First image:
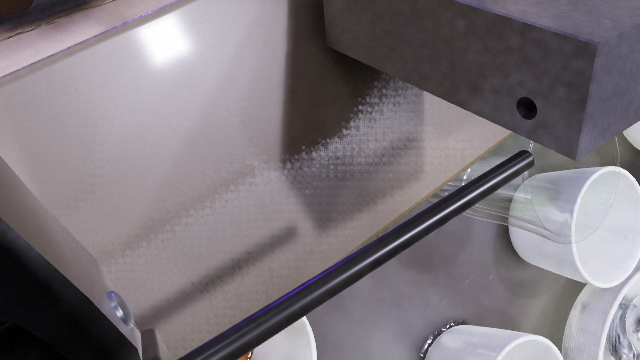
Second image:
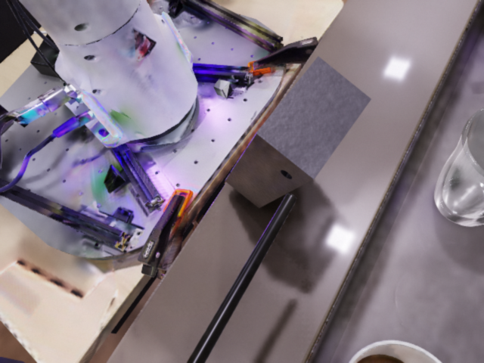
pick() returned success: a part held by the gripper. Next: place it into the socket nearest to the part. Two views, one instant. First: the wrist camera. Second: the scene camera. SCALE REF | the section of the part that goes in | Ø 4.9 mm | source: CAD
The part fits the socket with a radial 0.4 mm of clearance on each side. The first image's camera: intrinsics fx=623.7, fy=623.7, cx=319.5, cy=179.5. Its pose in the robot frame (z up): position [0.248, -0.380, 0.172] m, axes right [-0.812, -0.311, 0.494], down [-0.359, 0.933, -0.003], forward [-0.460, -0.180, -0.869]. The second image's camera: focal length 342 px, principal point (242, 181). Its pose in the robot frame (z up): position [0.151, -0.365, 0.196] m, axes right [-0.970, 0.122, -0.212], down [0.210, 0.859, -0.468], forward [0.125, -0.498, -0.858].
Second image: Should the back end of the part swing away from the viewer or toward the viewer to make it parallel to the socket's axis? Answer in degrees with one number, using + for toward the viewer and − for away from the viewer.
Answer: 6

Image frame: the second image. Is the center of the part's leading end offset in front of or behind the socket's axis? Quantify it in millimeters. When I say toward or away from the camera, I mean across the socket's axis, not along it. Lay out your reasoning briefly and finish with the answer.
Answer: The second image: leading end at (292, 195), socket at (286, 174)
The first image: leading end at (529, 157), socket at (526, 108)
Let g be the gap along the axis, d the offset away from the second image's camera, and s the offset to the right in the second image
s ≈ 6.9 mm
In the second image it looks 5.1 mm out along the axis: 0.93 g + 0.36 d - 0.01 s = 5.1
In the first image it looks 9.7 mm across the axis (down is positive): -0.6 d + 0.8 s = 9.7
Solving: g = 8.3 mm, d = -7.0 mm
Final answer: in front, 7.0 mm

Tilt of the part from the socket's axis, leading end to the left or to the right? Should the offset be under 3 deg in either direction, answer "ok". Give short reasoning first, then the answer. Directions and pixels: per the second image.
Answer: Leading end at (292, 195)
50 mm back along its center line: (225, 312)
If it were straight, that would be at (212, 305)
The difference has a component of 14.4 px to the right
At about 2.85 px/mm, that's 14.4 / 2.85 = 5.1 mm
Its back end leans asin(5.1 / 50) = 6° that way, so its leading end points to the left
Final answer: left
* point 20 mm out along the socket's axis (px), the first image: (466, 141)
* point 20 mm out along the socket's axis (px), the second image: (258, 212)
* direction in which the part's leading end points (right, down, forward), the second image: [0.52, -0.84, 0.18]
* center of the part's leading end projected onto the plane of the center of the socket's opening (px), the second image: (303, 179)
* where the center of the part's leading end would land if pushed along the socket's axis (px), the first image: (552, 143)

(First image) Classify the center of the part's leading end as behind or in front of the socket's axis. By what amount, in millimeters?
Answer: in front, 0.9 mm

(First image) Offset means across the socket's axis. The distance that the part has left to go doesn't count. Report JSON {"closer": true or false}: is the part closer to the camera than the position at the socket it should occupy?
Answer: {"closer": true}

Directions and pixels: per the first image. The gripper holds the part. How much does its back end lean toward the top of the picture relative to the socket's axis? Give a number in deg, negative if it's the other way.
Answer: -1
